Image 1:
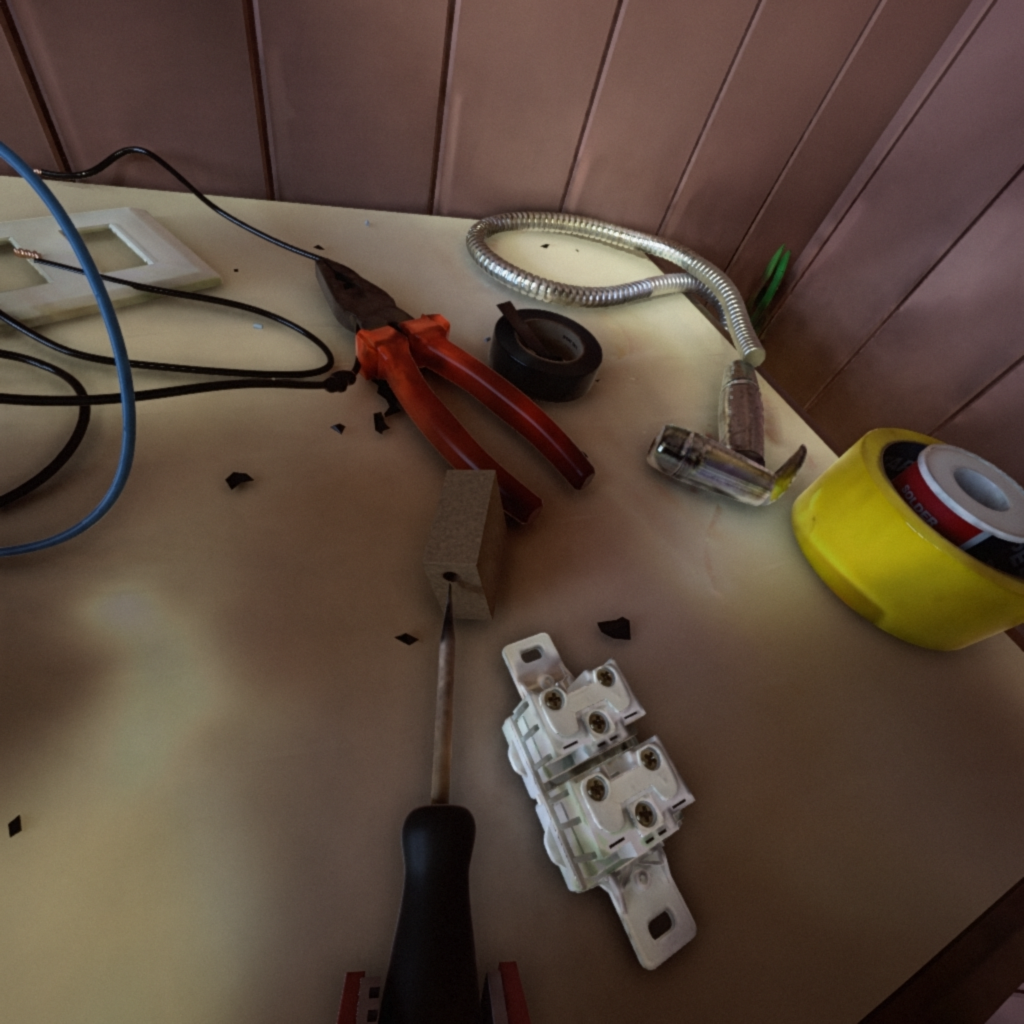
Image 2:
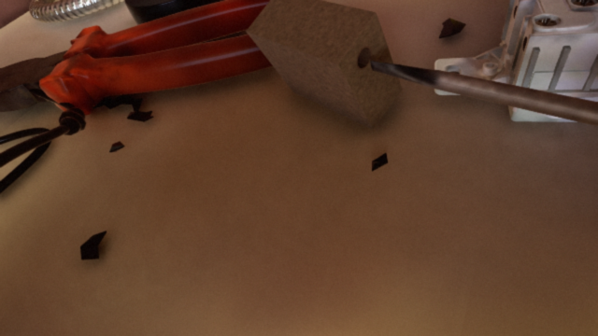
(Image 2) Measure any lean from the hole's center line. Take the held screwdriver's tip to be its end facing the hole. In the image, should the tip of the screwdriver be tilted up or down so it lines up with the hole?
up
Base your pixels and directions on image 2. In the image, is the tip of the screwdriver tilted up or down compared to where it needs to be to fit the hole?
down
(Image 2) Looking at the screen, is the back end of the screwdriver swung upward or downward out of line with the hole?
upward
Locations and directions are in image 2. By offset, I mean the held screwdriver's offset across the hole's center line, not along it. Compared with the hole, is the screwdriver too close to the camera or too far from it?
Too far
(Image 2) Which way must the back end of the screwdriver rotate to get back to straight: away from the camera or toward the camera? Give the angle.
Toward the camera, 7°
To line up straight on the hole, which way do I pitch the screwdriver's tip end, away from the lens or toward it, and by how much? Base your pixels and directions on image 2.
Away from the lens, 7°
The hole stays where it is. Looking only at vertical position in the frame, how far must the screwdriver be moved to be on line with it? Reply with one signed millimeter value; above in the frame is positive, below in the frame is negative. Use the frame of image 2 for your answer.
+1.3 mm
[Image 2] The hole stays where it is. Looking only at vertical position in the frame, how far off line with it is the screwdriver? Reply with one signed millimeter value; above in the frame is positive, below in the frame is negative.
-1.3 mm
